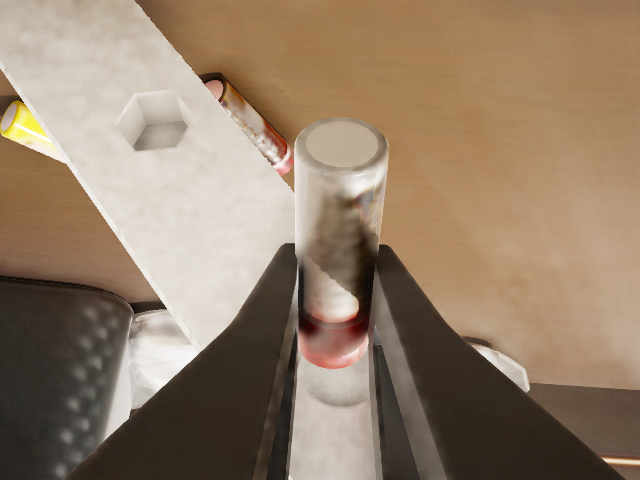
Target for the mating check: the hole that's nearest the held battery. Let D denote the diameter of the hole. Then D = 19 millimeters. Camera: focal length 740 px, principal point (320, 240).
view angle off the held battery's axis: 36°
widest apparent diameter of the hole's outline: 94 px
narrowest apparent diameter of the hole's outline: 91 px
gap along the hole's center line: 5.6 mm

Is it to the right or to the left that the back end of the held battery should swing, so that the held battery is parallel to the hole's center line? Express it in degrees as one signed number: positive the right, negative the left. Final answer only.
-1

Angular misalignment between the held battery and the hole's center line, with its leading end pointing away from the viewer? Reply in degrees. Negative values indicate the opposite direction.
-19

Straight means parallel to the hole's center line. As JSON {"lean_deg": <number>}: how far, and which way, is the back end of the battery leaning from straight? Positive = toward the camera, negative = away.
{"lean_deg": -19}
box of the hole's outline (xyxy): [294, 315, 388, 407]
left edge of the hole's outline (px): (293, 358)
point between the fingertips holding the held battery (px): (334, 268)
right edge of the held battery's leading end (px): (366, 345)

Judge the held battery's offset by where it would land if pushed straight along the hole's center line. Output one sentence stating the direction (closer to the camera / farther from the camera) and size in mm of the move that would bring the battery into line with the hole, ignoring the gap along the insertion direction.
Move it 1.6 mm closer to the camera.

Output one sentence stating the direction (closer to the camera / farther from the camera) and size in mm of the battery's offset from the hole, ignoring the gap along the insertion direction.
The battery is 1.6 mm farther from the camera.
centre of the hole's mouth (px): (340, 360)
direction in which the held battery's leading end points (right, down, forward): [-0.02, 0.69, 0.72]
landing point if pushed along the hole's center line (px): (331, 351)
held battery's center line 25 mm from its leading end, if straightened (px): (332, 299)
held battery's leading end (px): (331, 343)
